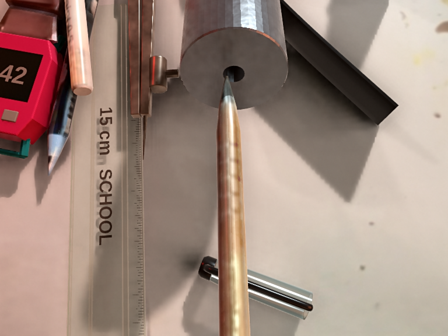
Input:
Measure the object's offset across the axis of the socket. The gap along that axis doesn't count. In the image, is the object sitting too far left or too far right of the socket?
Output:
Left
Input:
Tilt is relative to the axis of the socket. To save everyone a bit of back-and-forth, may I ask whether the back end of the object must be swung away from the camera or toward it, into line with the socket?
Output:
Toward
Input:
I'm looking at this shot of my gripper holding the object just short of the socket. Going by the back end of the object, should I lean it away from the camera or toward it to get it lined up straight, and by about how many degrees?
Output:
Toward the camera, 7°
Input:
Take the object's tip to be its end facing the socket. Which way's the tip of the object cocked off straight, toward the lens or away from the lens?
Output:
Toward
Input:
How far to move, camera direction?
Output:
0.7 mm away from the camera.
